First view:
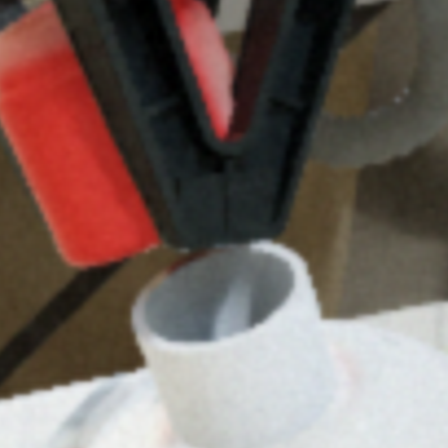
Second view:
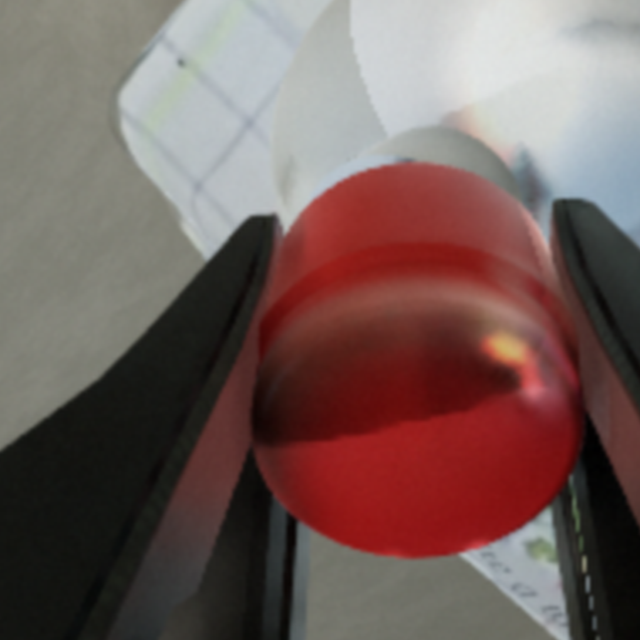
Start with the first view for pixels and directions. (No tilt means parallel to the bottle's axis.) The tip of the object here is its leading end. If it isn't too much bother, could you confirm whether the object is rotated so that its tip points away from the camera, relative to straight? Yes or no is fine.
No

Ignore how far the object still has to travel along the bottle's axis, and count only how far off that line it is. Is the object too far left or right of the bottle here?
left

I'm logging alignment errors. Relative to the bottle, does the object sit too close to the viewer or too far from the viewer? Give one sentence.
It sits too far from the viewer.

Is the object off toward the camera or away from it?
away

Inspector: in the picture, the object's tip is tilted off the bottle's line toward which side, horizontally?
Right
